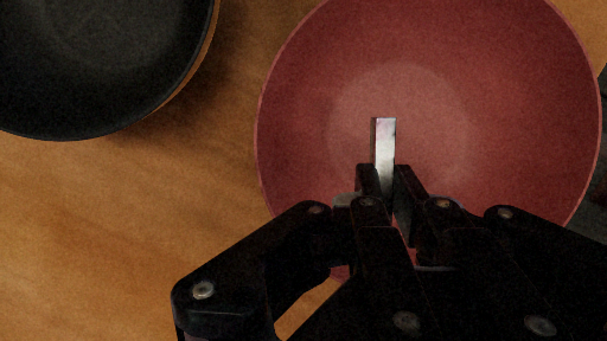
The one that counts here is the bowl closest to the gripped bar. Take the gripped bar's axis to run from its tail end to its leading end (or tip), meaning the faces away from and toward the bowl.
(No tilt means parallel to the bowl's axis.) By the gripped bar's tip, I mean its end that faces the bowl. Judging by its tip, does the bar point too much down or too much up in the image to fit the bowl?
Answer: down

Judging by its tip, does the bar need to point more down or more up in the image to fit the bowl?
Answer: up

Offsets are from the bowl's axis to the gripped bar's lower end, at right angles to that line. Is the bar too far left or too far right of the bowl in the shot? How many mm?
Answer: Left, 23.0 mm

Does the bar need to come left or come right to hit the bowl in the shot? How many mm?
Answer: Right, 23.0 mm

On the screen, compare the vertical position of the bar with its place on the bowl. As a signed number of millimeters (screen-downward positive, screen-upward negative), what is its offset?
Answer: +13.9 mm
